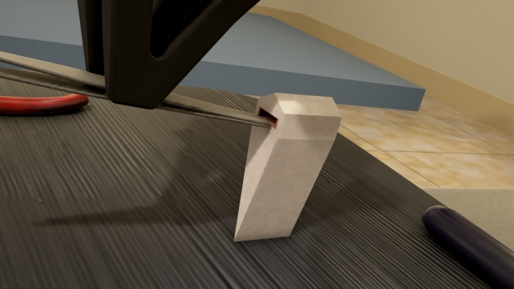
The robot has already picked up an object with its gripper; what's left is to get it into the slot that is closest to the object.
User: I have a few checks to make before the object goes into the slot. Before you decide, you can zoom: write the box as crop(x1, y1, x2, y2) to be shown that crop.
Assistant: crop(180, 80, 310, 210)
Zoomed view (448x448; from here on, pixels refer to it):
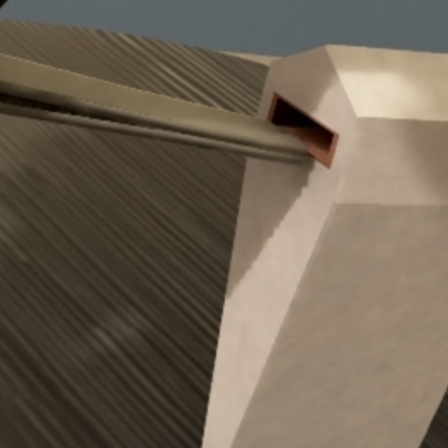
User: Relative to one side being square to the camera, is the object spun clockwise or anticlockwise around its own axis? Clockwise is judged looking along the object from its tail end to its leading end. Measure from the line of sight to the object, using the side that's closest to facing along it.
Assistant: clockwise
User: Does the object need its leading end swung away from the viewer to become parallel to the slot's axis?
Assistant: no
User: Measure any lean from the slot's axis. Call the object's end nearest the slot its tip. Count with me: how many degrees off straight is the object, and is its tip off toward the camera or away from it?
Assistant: 8 degrees, away from the camera.
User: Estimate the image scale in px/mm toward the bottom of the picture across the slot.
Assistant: 10.1
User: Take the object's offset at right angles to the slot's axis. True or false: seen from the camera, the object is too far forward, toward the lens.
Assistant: False
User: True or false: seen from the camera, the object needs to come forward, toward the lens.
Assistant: True
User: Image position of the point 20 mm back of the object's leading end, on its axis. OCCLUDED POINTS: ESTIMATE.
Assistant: [139, 112]
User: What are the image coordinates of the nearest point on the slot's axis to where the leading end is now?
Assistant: [296, 129]
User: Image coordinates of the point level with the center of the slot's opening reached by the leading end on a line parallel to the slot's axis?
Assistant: [296, 145]
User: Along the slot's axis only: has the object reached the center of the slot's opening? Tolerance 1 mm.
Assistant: yes
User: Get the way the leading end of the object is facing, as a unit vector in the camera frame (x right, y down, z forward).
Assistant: [0.71, 0.12, 0.69]
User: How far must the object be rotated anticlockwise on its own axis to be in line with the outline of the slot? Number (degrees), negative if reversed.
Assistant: +1
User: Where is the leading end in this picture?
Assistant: [291, 145]
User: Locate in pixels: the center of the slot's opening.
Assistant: [301, 129]
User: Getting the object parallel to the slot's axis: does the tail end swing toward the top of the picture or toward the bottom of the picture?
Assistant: down
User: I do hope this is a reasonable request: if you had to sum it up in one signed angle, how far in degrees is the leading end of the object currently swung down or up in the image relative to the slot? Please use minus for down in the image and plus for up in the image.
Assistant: -7°
